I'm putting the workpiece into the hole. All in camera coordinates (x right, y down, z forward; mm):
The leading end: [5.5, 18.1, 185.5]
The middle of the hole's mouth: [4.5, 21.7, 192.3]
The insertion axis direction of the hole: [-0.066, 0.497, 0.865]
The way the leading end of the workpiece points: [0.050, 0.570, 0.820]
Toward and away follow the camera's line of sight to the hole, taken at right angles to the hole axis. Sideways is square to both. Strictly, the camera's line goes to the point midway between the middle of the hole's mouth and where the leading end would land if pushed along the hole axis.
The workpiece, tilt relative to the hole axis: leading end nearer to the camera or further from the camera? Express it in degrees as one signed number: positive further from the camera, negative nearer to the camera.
-3
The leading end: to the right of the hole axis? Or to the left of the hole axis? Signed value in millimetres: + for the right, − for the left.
0.6
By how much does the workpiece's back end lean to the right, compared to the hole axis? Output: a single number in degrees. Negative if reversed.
-8
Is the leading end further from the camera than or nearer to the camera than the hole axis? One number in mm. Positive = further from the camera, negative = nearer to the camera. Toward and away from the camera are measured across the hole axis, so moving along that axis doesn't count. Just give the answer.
-0.1
